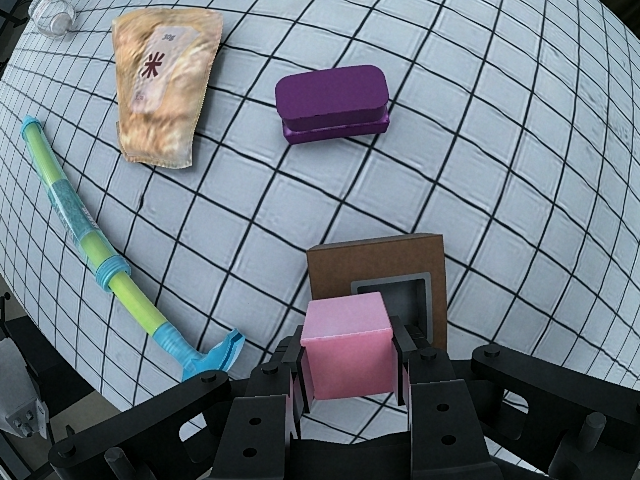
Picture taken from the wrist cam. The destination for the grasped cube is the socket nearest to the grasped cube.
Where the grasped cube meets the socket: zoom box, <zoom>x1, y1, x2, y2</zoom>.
<zoom>180, 190, 470, 480</zoom>
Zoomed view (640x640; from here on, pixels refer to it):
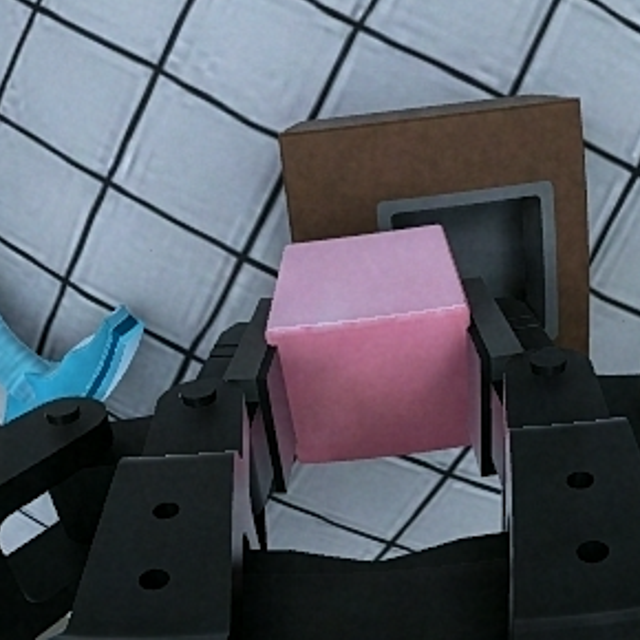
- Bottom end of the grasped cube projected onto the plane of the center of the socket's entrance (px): (372, 289)
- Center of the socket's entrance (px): (472, 275)
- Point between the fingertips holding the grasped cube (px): (375, 346)
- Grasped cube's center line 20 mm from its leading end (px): (375, 353)
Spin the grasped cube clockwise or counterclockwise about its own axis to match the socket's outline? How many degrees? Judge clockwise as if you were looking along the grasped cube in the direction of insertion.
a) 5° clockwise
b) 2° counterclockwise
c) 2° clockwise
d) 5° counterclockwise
c
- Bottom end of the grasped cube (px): (372, 298)
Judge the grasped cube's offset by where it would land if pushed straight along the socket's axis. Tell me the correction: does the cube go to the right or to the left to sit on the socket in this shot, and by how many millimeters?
To the right, 22 millimeters
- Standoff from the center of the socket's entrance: 6 mm
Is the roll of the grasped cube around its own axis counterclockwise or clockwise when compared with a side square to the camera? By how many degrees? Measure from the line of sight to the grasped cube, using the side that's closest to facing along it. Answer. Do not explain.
4° counterclockwise
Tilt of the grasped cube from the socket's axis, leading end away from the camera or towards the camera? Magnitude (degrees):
11° towards
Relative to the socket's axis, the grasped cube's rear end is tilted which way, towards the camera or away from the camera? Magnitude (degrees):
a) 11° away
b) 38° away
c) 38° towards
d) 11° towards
a
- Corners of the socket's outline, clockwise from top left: (390, 213), (540, 194), (545, 330), (403, 349)
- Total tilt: 11°
